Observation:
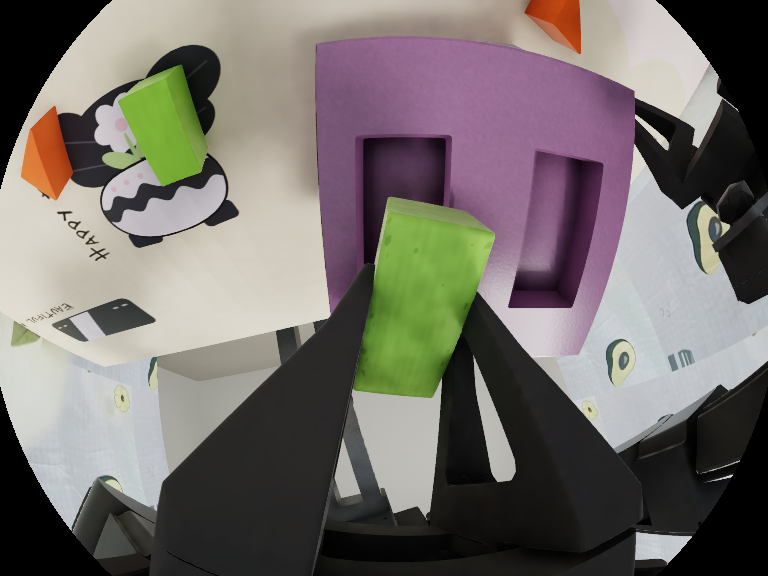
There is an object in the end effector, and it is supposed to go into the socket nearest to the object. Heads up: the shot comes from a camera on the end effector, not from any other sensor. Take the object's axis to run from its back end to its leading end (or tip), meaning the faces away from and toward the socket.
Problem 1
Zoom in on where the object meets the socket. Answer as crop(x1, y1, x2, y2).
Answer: crop(220, 50, 690, 520)
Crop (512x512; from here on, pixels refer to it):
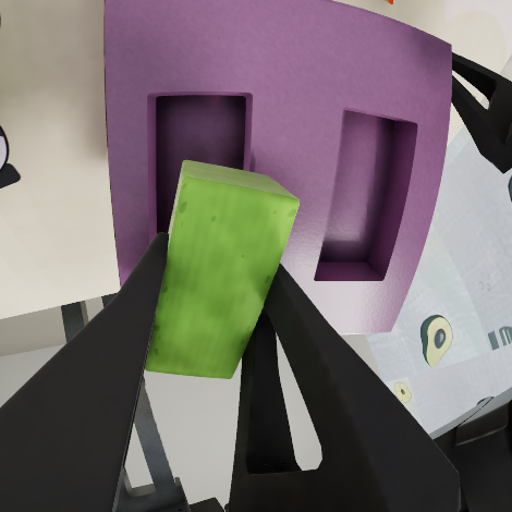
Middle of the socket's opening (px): (196, 191)
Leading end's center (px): (205, 254)
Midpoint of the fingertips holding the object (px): (211, 256)
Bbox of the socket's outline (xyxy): [143, 92, 252, 279]
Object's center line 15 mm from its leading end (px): (208, 277)
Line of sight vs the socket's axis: 15°
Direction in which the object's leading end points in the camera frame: [0.01, -0.46, 0.89]
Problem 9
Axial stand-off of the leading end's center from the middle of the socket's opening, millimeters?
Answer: Unclear from nearly end-on: roughly 3 to 14 mm. A look from the side would help.
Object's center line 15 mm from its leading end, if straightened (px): (204, 277)
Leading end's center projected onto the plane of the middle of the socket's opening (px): (205, 245)
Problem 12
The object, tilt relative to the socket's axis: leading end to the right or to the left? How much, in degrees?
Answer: 4° left
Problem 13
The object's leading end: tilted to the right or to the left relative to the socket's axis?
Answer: Left
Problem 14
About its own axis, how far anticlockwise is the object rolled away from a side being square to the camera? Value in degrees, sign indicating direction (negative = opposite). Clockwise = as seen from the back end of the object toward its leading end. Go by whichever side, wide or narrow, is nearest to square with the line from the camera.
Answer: -20
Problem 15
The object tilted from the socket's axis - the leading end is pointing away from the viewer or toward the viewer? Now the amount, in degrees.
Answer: 0°
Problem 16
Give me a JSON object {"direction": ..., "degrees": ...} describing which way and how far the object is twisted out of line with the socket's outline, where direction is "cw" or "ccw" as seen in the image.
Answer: {"direction": "cw", "degrees": 10}
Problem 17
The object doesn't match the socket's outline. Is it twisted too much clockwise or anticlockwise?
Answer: clockwise
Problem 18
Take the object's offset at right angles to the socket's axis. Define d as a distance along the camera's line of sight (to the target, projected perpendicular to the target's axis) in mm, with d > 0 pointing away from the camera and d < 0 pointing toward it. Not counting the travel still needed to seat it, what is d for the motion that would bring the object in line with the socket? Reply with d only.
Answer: -19.6
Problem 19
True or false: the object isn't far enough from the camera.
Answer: False
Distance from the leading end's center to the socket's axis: 20.0 mm
